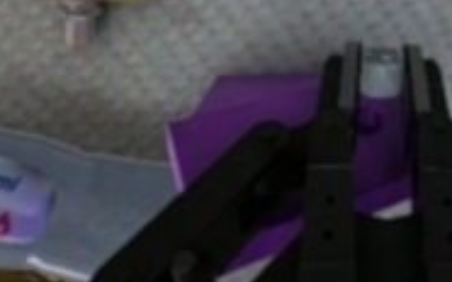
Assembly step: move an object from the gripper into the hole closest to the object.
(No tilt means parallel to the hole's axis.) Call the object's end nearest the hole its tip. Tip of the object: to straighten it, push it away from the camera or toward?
Away

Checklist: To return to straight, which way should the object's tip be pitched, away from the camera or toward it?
The tip should be pitched 21° away from the camera.

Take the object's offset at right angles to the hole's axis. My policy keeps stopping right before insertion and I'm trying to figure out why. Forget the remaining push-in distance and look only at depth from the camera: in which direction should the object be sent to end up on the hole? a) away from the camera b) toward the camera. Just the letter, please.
a

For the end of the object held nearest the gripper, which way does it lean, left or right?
left

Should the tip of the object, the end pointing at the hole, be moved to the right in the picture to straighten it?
No

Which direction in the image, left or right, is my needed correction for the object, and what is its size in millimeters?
Left, 5.0 mm
